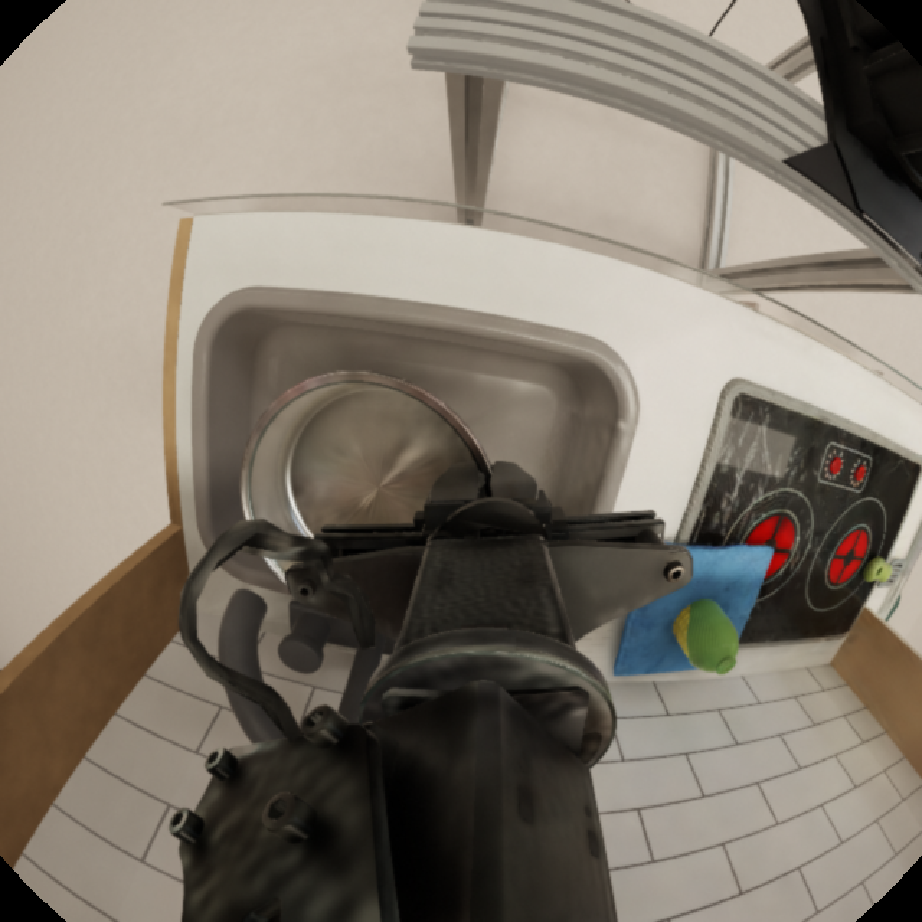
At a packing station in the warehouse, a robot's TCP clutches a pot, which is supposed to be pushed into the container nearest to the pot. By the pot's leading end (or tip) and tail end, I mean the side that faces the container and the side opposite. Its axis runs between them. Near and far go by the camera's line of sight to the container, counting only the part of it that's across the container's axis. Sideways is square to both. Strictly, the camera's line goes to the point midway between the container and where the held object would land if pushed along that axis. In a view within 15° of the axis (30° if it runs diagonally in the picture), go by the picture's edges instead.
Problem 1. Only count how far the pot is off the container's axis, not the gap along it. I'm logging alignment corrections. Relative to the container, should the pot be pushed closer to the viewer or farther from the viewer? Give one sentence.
It should be pushed farther from the viewer.
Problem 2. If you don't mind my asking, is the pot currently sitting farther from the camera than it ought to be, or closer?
closer
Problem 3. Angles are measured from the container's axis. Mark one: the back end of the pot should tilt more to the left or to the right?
right
